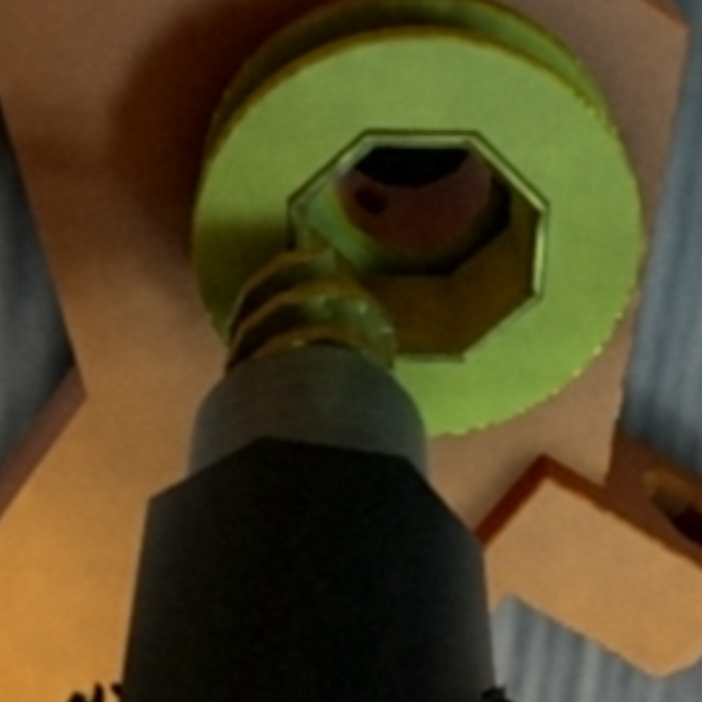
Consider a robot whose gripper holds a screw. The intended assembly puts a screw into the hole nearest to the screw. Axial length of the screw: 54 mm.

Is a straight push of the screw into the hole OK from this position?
No. Swing the screw's rear end 7 degrees towards the camera, pivoting on its leading end. Shift the screw 7.9 mm right and 3.2 mm towards the camera. Then push it straight in.
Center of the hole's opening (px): (415, 251)
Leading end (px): (312, 307)
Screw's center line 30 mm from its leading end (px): (304, 595)
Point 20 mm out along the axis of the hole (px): (428, 390)
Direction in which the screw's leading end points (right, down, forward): [0.01, -0.54, 0.84]
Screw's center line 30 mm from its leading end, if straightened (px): (307, 549)
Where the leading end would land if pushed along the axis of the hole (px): (313, 293)
